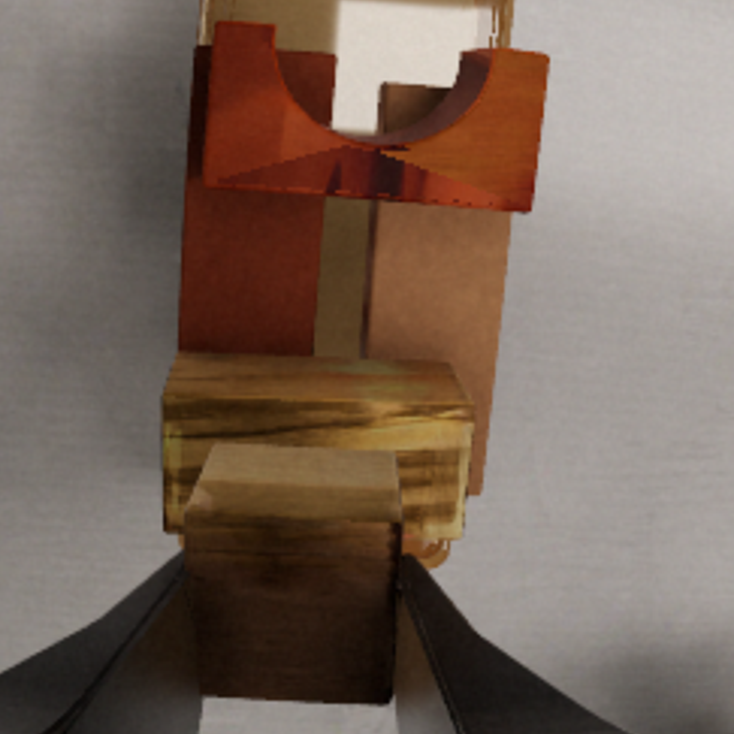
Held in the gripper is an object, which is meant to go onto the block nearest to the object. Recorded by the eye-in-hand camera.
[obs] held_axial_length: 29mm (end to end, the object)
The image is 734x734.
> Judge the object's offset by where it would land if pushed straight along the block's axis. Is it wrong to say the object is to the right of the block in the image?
Yes
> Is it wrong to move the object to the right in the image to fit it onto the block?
No
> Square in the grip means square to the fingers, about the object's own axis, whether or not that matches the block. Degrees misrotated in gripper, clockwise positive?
+2°
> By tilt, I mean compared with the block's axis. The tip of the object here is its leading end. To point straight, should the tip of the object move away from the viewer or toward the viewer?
toward
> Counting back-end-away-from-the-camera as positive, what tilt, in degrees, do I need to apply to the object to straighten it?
3 degrees
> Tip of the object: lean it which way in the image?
Left
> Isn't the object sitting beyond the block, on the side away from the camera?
No
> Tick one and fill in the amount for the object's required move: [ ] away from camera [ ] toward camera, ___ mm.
Away from camera, 2.5 mm
